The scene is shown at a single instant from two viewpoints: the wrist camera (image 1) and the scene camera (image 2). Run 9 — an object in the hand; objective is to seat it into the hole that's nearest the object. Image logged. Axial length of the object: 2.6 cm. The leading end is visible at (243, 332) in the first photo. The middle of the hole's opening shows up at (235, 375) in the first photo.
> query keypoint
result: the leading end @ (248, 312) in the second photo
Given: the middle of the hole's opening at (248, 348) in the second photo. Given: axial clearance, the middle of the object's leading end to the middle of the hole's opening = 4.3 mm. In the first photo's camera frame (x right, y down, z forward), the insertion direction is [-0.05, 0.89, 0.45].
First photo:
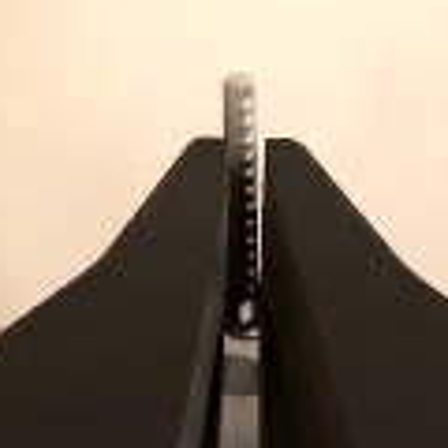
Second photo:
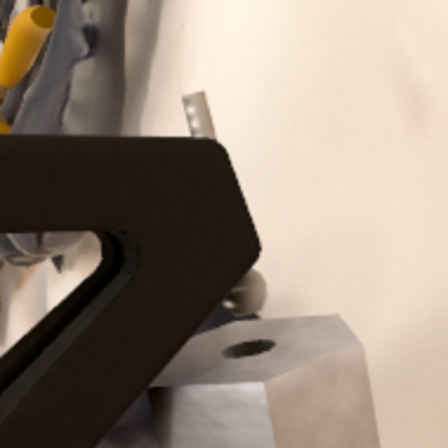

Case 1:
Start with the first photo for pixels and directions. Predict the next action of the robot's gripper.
Swing the object's rear end 5° to the right, pivoting on its leading end. Move the object 0.8 mm toward the viewer. Then guide it straight in.
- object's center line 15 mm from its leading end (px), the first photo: (243, 191)
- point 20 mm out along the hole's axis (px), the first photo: (257, 187)
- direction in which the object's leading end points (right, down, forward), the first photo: [0.04, 0.89, 0.46]
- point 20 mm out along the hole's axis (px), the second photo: (216, 182)
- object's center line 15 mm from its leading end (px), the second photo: (217, 187)
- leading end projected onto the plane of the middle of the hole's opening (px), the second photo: (255, 347)
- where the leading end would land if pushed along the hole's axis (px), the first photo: (238, 370)
